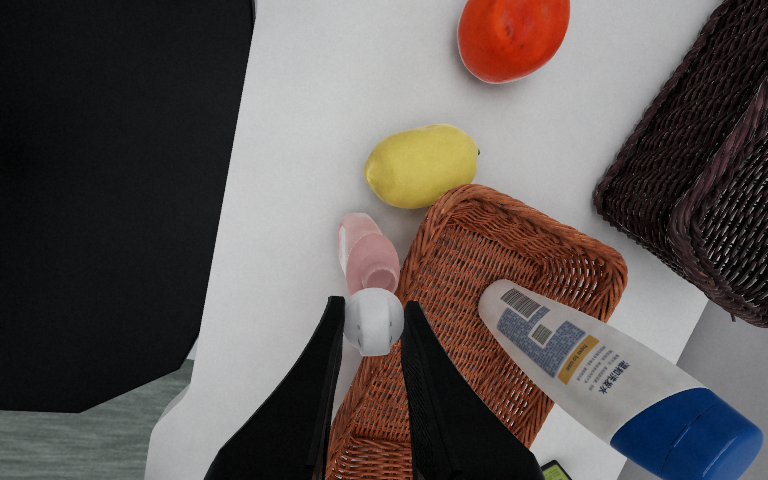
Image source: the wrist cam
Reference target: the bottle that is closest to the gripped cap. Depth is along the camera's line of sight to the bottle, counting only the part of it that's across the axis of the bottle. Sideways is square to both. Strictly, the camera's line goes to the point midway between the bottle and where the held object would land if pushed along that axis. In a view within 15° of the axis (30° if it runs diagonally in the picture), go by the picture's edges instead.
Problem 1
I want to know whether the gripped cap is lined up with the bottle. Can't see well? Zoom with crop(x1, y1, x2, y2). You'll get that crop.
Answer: crop(310, 240, 430, 360)
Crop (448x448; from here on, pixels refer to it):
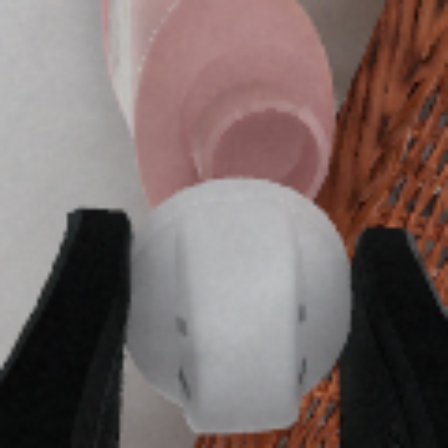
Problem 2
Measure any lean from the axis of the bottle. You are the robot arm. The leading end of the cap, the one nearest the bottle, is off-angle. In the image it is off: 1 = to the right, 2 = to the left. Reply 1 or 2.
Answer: 1
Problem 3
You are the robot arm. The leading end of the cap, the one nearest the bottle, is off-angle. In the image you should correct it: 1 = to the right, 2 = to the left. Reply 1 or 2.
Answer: 2
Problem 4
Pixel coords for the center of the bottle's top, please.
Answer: (265, 162)
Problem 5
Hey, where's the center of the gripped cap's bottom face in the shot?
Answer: (234, 281)
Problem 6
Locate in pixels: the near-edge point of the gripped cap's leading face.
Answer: (188, 184)
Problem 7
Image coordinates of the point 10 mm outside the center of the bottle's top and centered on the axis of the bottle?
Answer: (281, 190)
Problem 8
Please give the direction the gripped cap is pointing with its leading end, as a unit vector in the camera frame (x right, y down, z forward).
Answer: [-0.10, -0.27, 0.96]
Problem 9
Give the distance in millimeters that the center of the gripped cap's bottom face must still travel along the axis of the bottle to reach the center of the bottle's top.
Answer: 25.3 mm
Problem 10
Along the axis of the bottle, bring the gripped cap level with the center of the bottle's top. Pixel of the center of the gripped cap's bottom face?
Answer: (202, 196)
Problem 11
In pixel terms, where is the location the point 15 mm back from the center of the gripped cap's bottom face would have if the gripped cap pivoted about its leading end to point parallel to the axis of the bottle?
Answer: (259, 347)
